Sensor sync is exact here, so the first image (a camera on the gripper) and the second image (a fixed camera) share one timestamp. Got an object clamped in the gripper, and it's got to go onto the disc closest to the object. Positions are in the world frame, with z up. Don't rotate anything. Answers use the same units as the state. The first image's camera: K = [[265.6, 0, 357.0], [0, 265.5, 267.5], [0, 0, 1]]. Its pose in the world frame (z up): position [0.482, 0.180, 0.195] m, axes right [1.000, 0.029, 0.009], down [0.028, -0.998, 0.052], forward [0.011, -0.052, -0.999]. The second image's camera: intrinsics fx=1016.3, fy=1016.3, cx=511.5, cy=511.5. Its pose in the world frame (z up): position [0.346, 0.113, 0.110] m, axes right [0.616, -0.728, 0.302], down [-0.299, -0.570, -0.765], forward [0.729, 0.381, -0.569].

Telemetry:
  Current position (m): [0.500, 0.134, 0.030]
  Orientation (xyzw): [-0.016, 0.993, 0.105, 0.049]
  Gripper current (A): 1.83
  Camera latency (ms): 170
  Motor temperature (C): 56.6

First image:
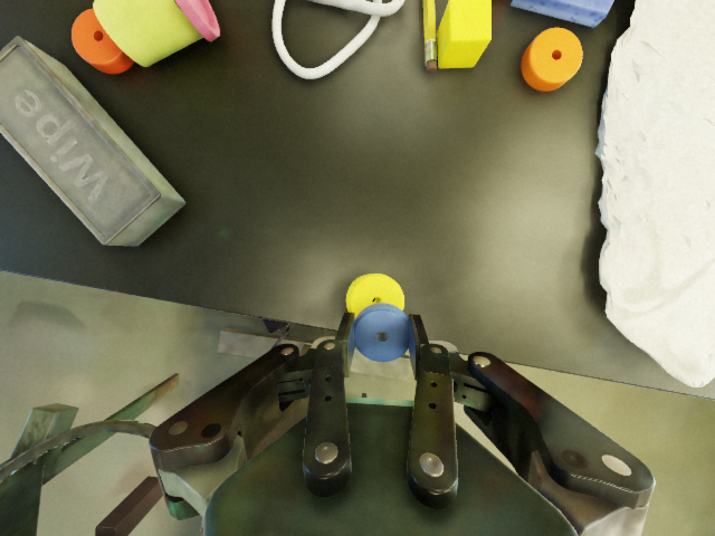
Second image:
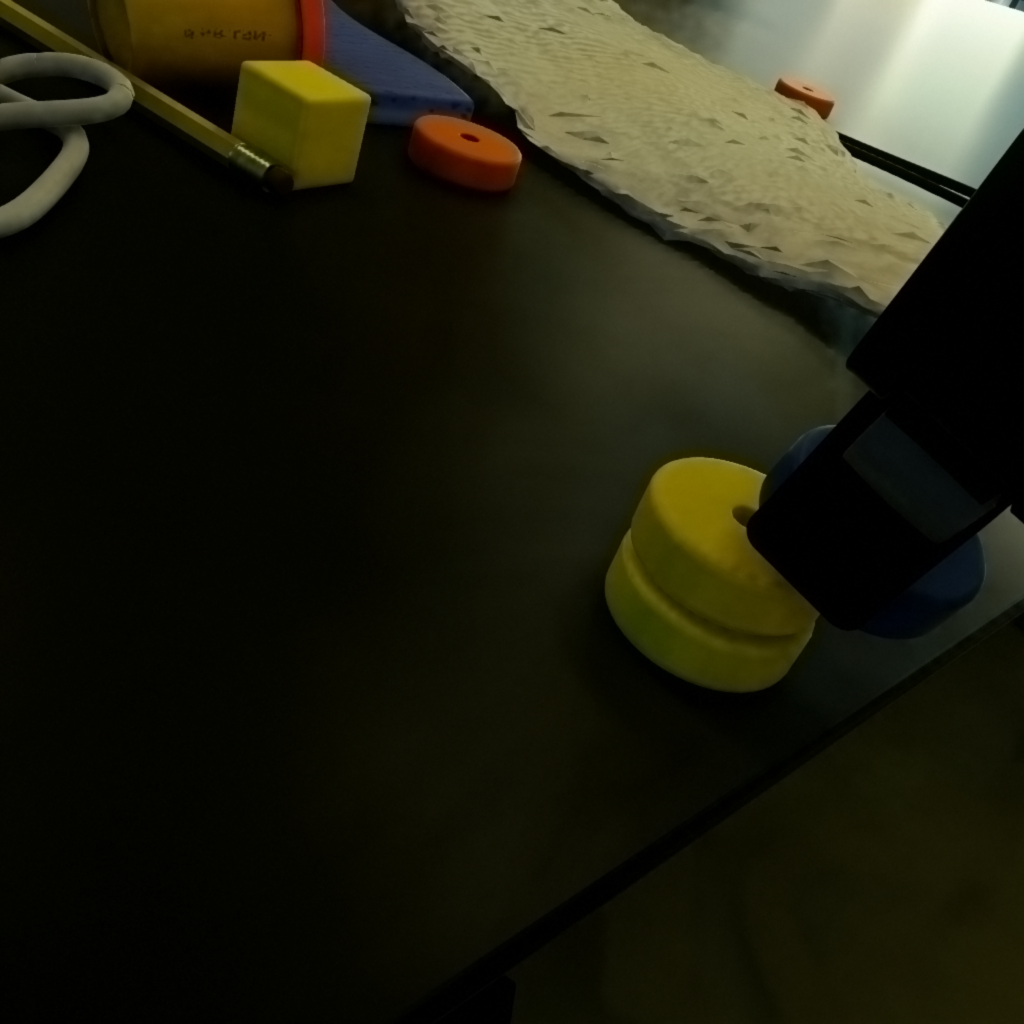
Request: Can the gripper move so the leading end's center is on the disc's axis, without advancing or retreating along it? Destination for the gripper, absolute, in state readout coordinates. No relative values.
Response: [0.497, 0.150, 0.030]

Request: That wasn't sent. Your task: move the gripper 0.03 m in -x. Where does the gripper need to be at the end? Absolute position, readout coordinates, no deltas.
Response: [0.470, 0.134, 0.030]
